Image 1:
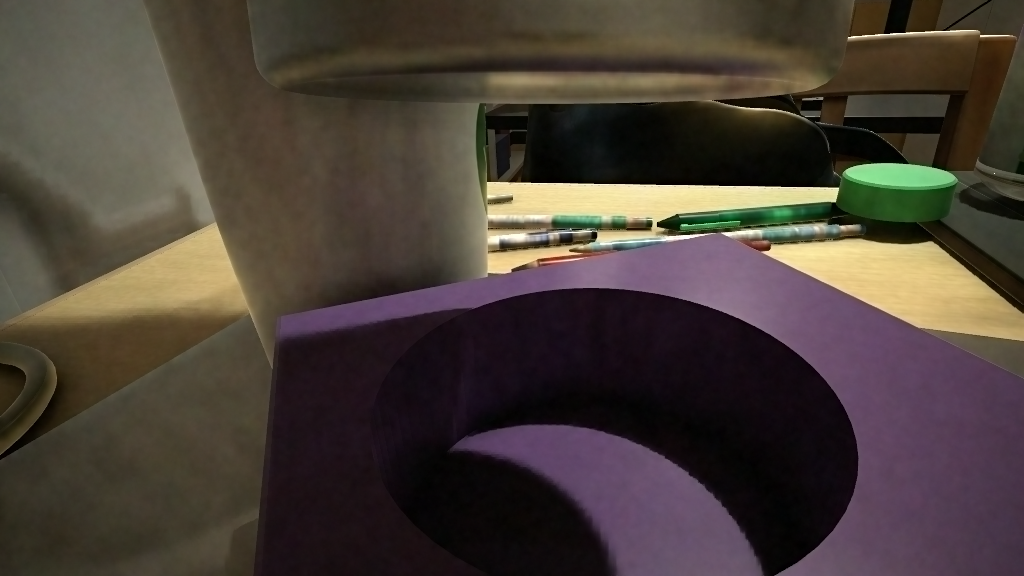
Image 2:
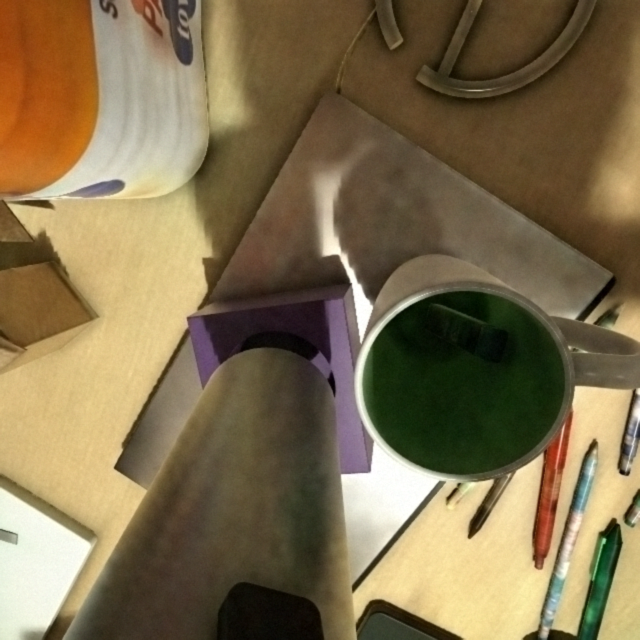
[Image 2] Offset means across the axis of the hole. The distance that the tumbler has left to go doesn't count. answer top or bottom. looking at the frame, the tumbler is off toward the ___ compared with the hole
top
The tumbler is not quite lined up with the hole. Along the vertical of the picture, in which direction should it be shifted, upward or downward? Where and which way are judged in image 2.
Downward
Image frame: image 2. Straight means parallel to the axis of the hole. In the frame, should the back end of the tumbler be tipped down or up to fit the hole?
up
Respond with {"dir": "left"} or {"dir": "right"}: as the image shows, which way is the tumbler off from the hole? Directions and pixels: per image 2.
{"dir": "right"}
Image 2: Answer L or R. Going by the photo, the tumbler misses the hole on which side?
R
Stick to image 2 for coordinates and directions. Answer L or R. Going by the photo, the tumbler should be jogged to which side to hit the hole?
L
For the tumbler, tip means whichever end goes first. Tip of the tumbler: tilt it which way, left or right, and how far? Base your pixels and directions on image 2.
8.8° to the right
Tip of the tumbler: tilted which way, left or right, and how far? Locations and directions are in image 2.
8.8° to the left
